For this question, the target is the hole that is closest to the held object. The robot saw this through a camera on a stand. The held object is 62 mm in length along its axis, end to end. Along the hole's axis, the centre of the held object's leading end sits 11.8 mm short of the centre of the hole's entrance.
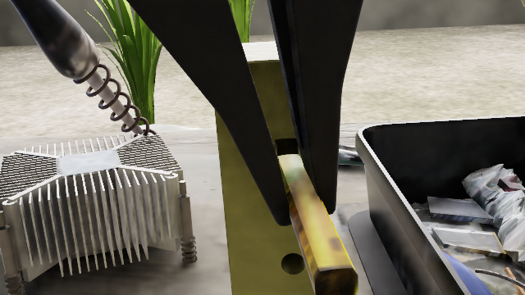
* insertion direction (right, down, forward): [0.04, -0.33, 0.94]
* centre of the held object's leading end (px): (288, 164)
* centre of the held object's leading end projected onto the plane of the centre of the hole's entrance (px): (287, 150)
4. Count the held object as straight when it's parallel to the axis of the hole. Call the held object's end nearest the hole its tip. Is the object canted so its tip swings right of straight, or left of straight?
Left
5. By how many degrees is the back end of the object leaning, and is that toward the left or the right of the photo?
8°, toward the right.
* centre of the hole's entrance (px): (287, 150)
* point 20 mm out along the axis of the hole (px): (287, 176)
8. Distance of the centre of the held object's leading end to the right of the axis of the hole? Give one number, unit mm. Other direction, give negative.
0.2
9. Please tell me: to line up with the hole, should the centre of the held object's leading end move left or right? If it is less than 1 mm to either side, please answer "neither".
neither
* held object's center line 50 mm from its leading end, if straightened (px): (288, 259)
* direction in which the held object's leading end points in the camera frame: [-0.09, -0.31, 0.95]
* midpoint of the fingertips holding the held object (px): (304, 212)
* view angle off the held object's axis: 21 deg
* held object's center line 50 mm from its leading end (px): (324, 254)
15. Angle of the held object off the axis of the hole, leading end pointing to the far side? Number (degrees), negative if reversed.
1
